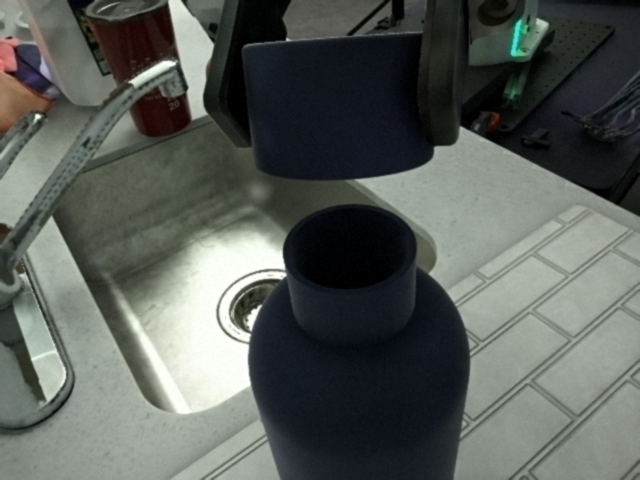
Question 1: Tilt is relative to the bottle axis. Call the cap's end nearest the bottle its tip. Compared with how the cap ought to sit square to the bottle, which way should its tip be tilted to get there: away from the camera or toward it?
Away from the camera
